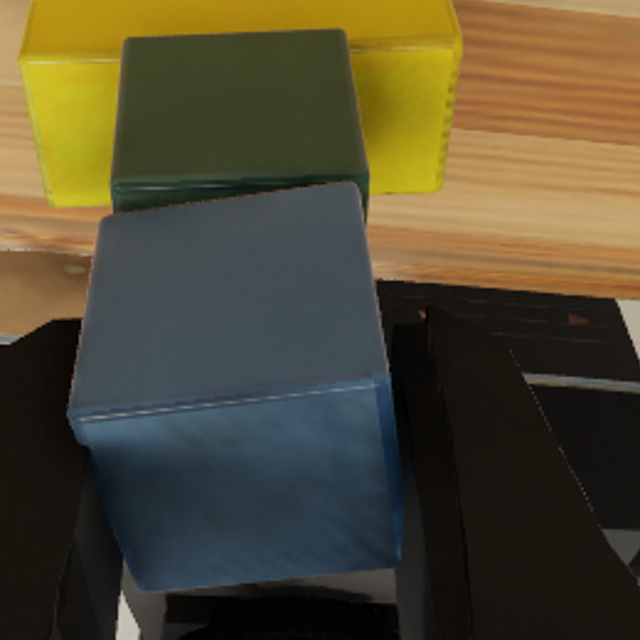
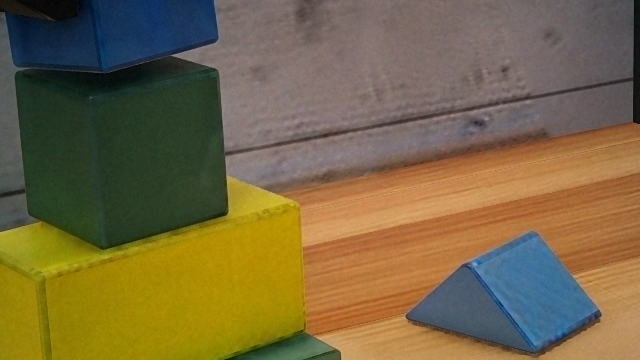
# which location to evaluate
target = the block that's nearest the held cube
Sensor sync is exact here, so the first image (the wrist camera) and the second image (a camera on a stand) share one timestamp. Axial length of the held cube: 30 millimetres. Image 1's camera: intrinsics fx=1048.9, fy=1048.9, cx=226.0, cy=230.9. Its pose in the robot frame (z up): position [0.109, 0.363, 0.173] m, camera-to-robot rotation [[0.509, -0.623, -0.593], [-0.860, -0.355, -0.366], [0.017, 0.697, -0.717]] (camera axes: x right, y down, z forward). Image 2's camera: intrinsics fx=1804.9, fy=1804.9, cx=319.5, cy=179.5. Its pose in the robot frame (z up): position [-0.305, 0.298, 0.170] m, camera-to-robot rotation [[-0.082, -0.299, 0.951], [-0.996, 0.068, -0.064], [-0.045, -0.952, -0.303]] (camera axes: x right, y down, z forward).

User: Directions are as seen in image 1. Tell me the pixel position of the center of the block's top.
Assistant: (243, 272)
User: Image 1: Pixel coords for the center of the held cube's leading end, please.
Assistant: (246, 290)
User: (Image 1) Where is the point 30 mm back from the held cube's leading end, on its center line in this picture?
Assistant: (249, 500)
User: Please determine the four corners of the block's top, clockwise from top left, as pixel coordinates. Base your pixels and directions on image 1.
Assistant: (105, 184), (374, 173), (360, 346), (132, 355)
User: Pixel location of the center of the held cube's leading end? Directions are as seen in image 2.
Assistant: (116, 55)
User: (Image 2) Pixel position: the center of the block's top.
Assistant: (115, 69)
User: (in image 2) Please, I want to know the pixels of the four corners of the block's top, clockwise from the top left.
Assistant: (10, 70), (139, 43), (222, 67), (88, 97)
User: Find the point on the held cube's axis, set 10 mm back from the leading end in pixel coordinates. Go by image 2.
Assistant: (108, 4)
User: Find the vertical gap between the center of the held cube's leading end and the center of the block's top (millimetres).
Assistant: 3 mm
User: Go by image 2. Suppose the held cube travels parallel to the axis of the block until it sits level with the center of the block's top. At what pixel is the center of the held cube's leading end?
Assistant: (117, 69)
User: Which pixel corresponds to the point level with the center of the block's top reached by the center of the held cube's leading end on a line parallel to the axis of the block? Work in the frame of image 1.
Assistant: (245, 274)
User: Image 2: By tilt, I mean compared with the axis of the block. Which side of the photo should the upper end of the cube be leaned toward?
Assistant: The right.
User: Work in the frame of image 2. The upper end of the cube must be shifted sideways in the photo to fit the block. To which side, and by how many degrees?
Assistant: Right, 4°
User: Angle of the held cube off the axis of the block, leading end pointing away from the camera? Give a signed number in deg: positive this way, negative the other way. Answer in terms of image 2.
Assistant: -5
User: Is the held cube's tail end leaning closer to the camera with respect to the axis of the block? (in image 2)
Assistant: No
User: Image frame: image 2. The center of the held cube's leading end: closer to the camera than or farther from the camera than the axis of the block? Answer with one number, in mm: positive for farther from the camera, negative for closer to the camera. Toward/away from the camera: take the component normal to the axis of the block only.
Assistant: 0
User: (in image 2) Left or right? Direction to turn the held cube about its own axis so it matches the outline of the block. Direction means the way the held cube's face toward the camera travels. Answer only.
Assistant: Left
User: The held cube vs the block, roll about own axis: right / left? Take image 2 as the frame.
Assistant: Right
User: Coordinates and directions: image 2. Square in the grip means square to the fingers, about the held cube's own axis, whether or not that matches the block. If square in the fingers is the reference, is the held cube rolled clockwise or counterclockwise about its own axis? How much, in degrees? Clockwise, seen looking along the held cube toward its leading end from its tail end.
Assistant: Counterclockwise, 7°
